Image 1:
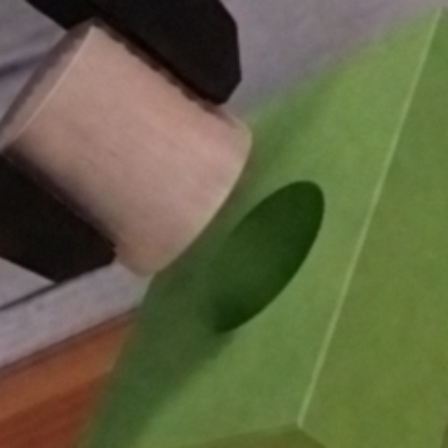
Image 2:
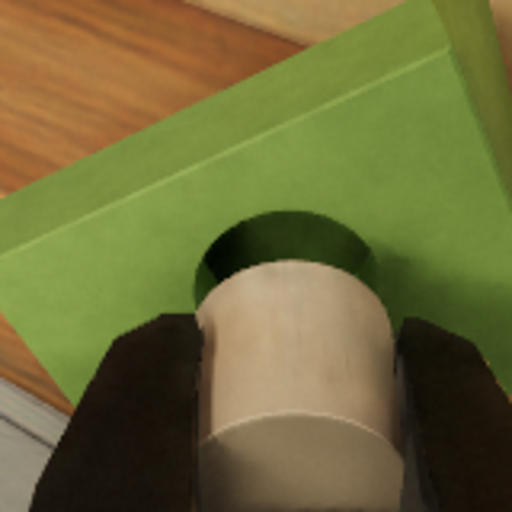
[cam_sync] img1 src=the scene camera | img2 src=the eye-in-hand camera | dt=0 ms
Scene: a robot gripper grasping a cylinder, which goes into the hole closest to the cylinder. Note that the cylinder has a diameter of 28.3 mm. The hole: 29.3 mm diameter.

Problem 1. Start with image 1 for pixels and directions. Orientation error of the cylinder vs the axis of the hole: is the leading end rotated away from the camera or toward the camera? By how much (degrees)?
toward, 4°
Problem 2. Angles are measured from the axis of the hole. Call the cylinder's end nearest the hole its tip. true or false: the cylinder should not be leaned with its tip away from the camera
false
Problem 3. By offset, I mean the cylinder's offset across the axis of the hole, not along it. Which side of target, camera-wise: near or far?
Near.
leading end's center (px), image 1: (192, 202)
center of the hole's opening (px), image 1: (257, 255)
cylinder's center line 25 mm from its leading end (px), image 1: (61, 102)
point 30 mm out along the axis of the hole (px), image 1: (113, 144)
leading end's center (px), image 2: (290, 339)
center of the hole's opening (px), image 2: (287, 293)
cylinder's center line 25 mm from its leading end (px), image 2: (293, 471)
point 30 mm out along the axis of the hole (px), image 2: (292, 419)
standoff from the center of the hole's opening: 15.2 mm
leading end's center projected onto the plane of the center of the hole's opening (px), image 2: (287, 281)
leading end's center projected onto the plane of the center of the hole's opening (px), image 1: (263, 257)
